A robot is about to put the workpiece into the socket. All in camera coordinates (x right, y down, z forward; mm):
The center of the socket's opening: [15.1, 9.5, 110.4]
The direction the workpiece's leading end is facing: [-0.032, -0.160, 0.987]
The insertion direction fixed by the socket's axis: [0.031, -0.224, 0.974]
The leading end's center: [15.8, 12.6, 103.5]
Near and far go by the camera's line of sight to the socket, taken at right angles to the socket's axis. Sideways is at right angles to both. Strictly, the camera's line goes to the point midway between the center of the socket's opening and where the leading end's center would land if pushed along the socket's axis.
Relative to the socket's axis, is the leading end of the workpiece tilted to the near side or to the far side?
far side
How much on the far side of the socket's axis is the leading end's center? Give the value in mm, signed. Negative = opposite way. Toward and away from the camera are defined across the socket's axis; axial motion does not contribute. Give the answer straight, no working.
1.7
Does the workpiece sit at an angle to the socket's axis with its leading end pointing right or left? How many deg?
left, 5°
